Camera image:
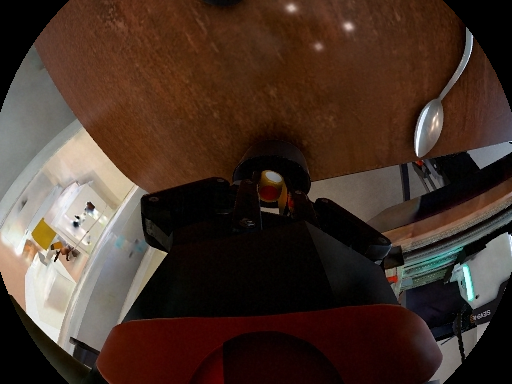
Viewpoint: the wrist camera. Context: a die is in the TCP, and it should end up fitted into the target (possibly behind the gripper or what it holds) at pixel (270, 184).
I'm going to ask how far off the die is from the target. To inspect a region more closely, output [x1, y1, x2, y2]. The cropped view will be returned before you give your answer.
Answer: [190, 60, 340, 210]
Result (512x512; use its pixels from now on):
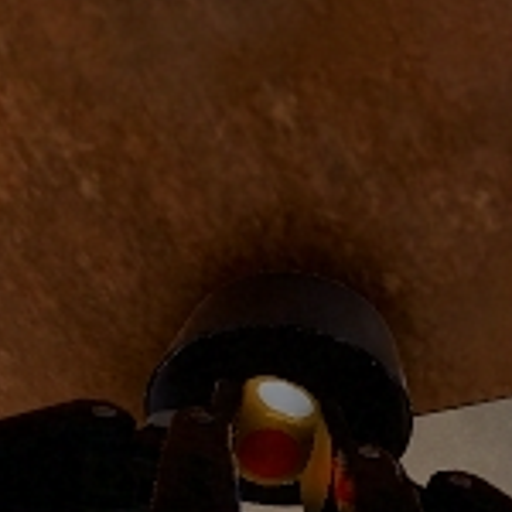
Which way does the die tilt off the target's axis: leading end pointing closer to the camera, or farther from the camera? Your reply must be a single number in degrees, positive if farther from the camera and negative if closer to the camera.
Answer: 14
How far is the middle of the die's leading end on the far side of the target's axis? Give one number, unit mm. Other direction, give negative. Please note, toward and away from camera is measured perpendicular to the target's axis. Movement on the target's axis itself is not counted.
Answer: -21
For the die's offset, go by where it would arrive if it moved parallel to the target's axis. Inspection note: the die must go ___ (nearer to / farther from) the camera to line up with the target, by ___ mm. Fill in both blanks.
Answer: Farther from, 21 mm
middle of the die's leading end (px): [273, 409]
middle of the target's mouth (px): [276, 426]
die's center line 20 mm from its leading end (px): [269, 450]
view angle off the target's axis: 46°
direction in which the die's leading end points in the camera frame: [0.10, -0.56, 0.82]
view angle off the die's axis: 31°
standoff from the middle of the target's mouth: 14 mm
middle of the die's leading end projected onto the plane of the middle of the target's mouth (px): [279, 376]
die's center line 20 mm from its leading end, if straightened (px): [262, 463]
